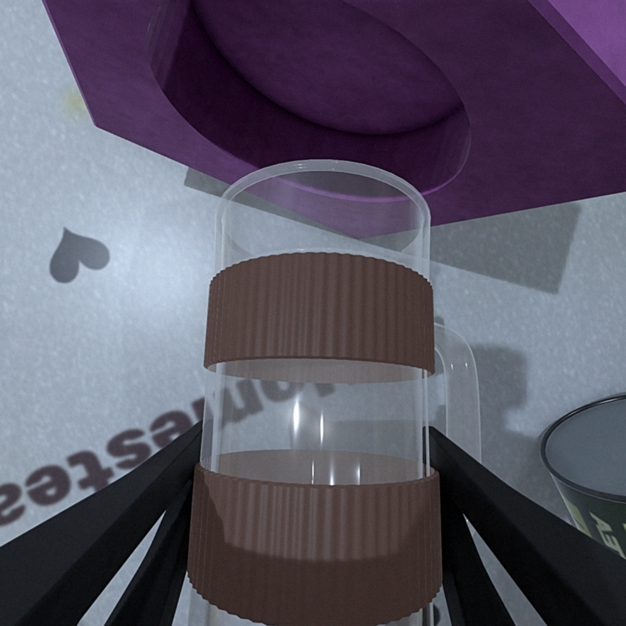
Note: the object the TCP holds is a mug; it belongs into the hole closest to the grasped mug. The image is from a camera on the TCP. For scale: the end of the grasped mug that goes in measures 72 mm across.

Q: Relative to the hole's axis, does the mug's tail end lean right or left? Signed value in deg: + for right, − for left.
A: 13
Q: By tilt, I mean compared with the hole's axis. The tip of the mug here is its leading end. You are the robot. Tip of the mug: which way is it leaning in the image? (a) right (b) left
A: b
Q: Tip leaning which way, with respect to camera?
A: Away from the camera.
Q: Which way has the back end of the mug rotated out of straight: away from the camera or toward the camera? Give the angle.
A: Toward the camera, 16°
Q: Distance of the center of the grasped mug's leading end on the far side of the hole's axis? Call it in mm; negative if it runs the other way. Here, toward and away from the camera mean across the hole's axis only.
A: 32.2
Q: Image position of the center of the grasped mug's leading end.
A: (321, 230)
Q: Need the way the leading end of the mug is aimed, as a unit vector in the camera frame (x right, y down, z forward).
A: [0.03, -0.96, 0.27]
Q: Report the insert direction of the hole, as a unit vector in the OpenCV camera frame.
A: [0.28, -0.96, 0.02]
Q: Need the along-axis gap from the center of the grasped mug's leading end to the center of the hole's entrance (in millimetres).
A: 13.9 mm
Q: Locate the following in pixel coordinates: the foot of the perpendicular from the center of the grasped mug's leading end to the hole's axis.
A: (293, 187)
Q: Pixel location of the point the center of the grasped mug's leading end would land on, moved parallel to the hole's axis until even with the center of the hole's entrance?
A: (332, 192)
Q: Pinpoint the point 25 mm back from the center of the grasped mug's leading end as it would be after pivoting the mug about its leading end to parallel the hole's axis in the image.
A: (301, 298)
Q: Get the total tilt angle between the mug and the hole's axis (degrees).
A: 21 degrees
